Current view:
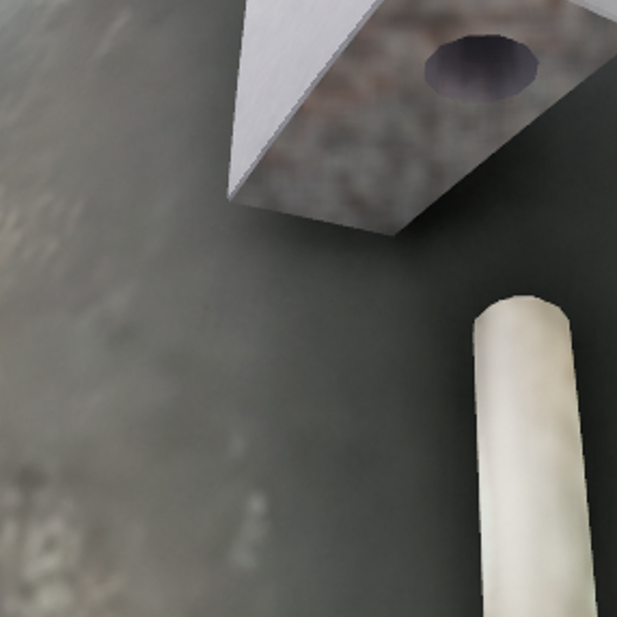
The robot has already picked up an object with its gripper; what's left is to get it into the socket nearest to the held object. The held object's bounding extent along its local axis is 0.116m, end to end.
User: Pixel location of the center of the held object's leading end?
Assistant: [520, 317]
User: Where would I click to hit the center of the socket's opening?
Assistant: [481, 70]
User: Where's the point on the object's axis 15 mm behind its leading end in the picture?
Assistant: [529, 445]
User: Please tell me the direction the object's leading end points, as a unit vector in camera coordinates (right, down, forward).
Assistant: [-0.03, -0.86, 0.51]
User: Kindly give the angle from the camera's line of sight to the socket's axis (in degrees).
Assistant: 52.8
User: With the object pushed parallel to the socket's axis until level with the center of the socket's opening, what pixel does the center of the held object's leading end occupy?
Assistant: [507, 158]
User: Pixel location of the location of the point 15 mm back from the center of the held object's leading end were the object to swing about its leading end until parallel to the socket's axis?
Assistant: [530, 456]
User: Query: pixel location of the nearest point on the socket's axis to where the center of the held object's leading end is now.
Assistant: [494, 249]
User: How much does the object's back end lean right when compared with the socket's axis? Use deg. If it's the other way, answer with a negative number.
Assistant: -0.3
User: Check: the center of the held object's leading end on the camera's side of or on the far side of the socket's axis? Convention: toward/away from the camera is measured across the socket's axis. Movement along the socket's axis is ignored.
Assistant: Far side
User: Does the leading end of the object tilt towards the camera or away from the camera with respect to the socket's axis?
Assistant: Away
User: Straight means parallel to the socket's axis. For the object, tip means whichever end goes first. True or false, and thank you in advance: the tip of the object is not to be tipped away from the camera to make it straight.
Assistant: True
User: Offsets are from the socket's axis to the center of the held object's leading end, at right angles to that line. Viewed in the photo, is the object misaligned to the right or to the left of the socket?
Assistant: Right
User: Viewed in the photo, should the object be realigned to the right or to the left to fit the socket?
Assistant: Left
